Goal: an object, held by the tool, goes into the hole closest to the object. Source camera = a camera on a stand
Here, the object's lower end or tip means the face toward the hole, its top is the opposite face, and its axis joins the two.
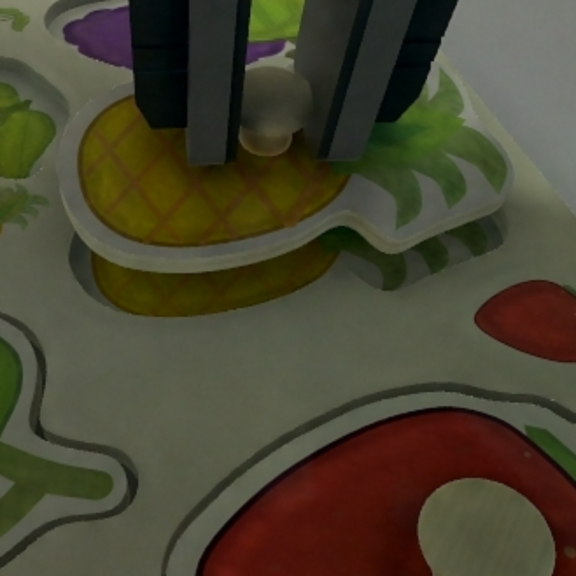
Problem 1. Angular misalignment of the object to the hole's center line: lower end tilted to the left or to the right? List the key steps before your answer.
Lower end at (279, 165)
10 mm back along its center line: (288, 119)
If it were straight, that would be at (281, 110)
The difference has a component of 6.8 px to the right
At about 6.94 px/mm, that's 6.8 / 6.94 = 1.0 mm
Its top leans asin(1.0 / 10) = 6° that way, so its lower end points to the left
So: Left
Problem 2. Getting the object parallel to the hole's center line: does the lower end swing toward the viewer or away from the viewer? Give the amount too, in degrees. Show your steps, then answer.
If it were straight, the object would be seen about 52° from end-on
It's seen about 41° from end-on
Its top leans 52 - 41 = 11° toward the viewer, so its lower end points away from the viewer
So: Toward, 11°
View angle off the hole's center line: 49°
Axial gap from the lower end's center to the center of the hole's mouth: 9.7 mm
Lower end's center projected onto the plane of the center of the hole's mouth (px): (278, 212)
